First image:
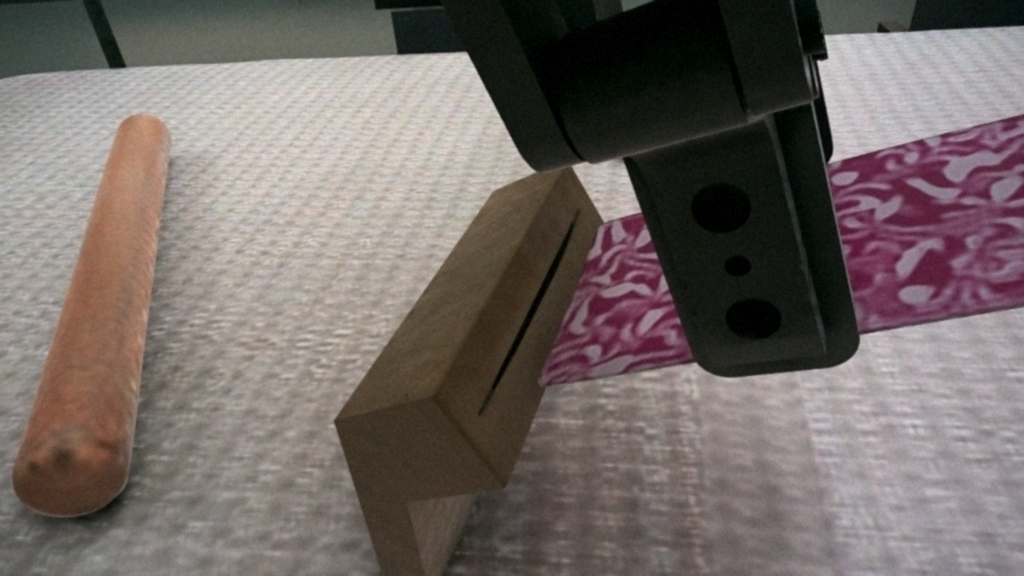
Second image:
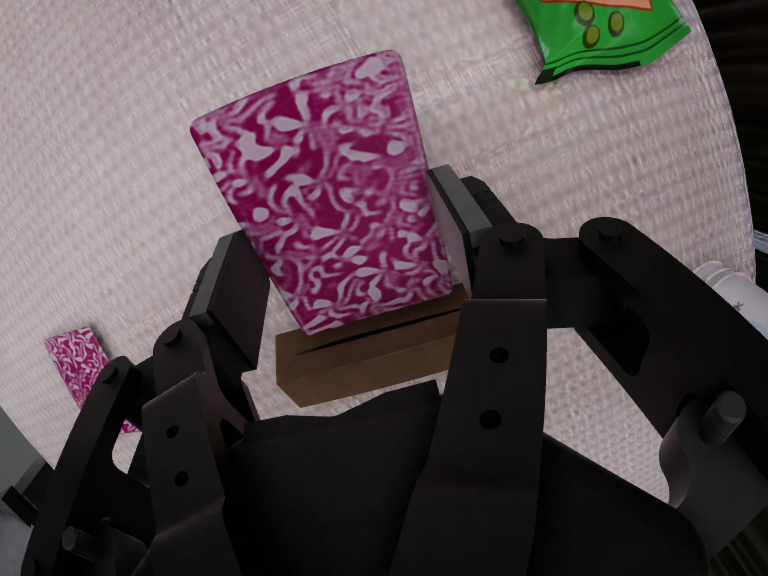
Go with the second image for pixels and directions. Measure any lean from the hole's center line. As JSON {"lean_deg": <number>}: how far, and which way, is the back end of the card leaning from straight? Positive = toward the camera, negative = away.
{"lean_deg": -6}
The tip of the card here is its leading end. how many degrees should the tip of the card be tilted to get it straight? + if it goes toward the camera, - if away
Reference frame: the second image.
-6°
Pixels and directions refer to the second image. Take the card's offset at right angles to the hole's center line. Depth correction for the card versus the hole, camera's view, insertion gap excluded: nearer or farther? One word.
nearer
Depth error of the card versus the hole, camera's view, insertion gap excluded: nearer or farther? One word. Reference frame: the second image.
farther
